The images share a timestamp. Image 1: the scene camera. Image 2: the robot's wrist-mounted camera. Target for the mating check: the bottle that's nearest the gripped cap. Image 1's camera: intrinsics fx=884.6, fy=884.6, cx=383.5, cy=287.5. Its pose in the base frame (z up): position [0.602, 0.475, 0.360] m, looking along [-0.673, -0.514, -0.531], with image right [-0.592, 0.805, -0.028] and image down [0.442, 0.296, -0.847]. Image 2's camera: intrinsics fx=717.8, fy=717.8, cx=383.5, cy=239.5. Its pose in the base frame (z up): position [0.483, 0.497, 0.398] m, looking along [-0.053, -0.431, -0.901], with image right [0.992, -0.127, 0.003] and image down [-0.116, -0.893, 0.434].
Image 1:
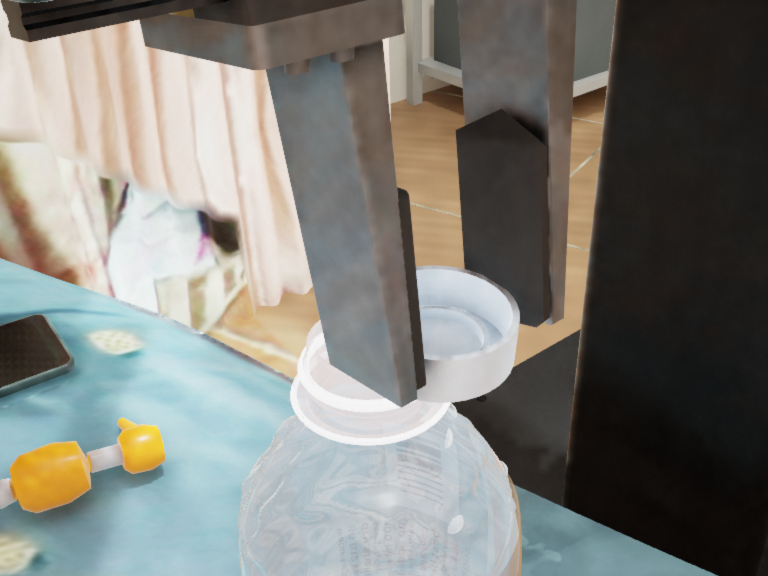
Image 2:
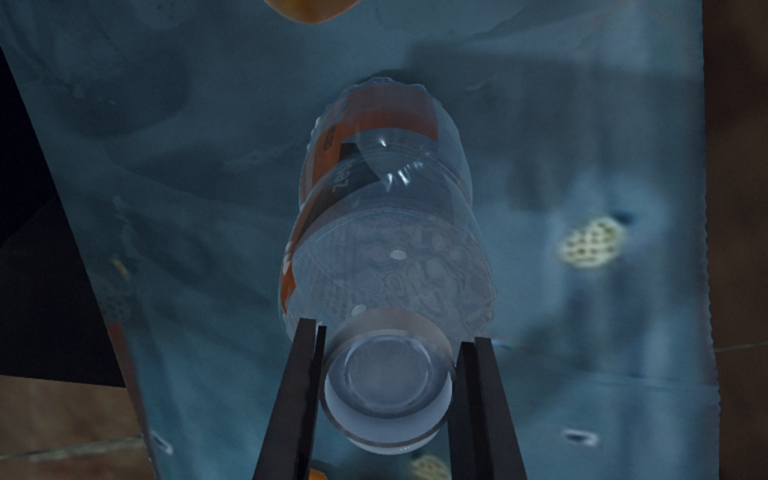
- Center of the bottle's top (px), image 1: (369, 339)
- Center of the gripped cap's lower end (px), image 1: (436, 353)
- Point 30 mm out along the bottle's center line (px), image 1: (364, 227)
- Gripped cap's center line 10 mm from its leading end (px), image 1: (438, 317)
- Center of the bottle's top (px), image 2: (390, 413)
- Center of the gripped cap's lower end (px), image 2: (387, 364)
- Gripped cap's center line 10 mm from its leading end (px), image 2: (388, 385)
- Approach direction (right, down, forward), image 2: [0.00, -0.43, 0.90]
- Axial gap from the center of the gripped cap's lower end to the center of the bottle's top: 5.3 mm
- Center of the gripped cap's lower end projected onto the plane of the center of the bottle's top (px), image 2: (387, 352)
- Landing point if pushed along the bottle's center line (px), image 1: (436, 372)
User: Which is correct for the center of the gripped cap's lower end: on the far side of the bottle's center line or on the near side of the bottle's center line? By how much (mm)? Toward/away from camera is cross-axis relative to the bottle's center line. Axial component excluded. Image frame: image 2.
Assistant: Near side, 20.3 mm
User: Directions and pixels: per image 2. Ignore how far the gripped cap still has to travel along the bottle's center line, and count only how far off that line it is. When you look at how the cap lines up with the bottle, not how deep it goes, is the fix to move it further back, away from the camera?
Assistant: Yes
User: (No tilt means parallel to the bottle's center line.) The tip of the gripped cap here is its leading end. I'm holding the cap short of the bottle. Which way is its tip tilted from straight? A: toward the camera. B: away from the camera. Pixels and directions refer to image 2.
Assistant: B
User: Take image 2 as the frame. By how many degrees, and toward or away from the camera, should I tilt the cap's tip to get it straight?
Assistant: 3.8 degrees, toward the camera.
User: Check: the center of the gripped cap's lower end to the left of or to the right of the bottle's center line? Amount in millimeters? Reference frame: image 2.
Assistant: Left, 0.5 mm
